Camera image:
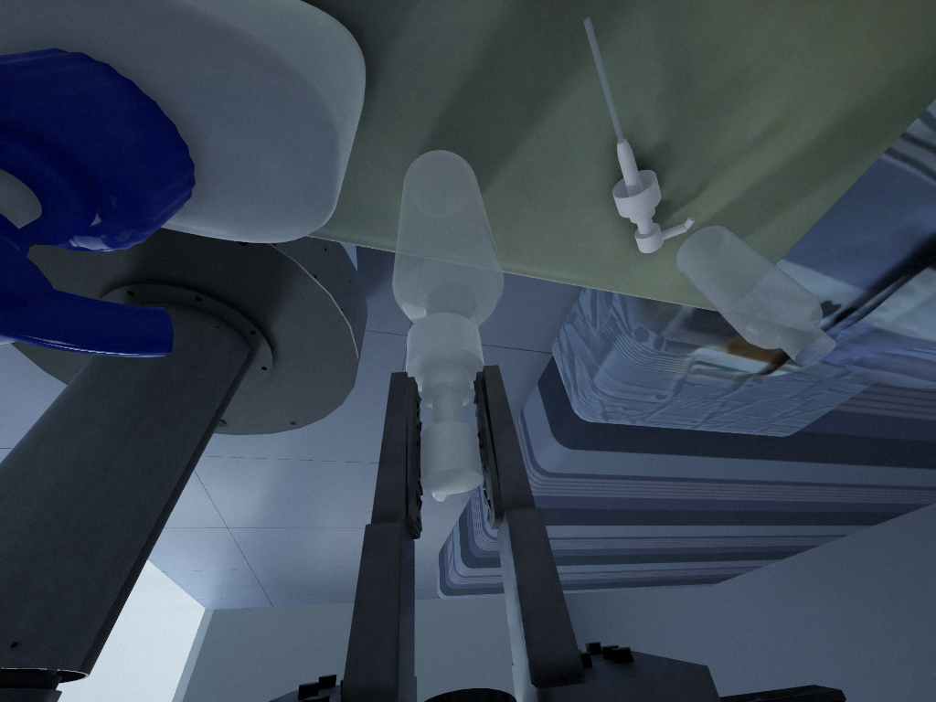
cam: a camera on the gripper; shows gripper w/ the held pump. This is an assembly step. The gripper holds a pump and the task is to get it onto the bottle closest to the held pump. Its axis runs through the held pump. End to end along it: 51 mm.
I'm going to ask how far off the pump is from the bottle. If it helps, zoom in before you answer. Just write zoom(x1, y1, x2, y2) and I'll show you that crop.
zoom(270, 220, 620, 570)
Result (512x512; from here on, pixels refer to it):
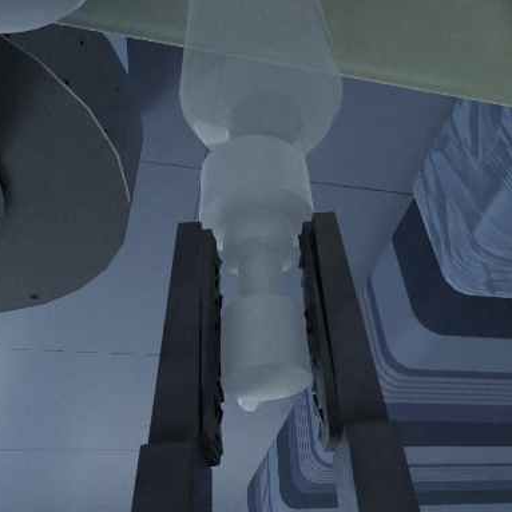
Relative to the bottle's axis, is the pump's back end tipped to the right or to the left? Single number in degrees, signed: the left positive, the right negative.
1
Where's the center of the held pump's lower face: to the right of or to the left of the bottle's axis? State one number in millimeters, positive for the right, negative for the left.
-3.2
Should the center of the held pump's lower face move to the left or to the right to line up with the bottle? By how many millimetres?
Right, 3.2 mm
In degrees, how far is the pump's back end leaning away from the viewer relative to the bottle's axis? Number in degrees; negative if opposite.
5
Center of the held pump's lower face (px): [254, 173]
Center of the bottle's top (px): [264, 126]
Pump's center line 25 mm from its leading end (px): [258, 263]
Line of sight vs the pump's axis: 48°
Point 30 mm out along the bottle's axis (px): [271, 209]
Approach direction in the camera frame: [-0.09, -0.70, 0.71]
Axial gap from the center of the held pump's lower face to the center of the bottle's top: 18.4 mm
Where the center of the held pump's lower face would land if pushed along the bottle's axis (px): [252, 125]
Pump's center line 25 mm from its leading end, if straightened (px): [259, 256]
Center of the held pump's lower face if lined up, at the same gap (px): [268, 174]
